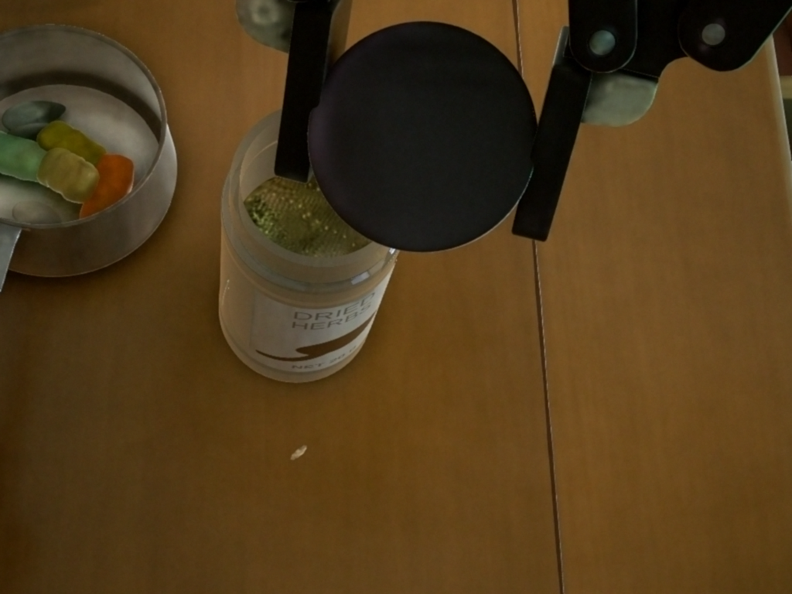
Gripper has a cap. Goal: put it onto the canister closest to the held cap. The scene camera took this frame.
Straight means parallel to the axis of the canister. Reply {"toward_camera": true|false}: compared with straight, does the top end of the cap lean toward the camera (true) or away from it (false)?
{"toward_camera": true}
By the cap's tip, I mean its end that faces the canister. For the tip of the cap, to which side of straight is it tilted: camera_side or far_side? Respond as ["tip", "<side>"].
["tip", "far_side"]
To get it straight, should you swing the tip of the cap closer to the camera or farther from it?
closer
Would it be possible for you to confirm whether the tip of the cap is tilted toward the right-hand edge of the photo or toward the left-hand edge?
It is tilted toward the right-hand edge.
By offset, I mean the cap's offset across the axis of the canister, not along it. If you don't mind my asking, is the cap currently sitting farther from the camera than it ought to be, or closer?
farther
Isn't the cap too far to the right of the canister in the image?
Yes
